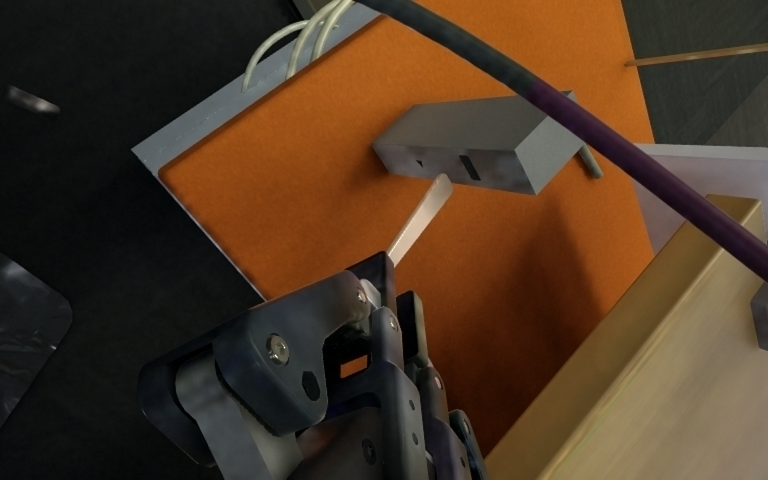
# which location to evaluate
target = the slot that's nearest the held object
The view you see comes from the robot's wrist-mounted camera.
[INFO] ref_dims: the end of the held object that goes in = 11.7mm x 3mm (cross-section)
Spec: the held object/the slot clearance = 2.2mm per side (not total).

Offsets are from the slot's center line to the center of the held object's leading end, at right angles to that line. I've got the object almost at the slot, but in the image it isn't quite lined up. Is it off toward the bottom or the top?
top
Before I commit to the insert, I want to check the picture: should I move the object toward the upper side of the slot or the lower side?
Move it toward the lower side in the picture.
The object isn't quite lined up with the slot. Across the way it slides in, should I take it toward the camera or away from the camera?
toward
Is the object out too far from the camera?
Yes
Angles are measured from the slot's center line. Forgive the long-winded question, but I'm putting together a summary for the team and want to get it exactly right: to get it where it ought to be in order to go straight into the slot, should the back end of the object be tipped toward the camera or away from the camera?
Away
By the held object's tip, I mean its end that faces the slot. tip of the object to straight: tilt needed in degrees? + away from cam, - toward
-18.0°
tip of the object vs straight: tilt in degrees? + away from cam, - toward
+18.0°
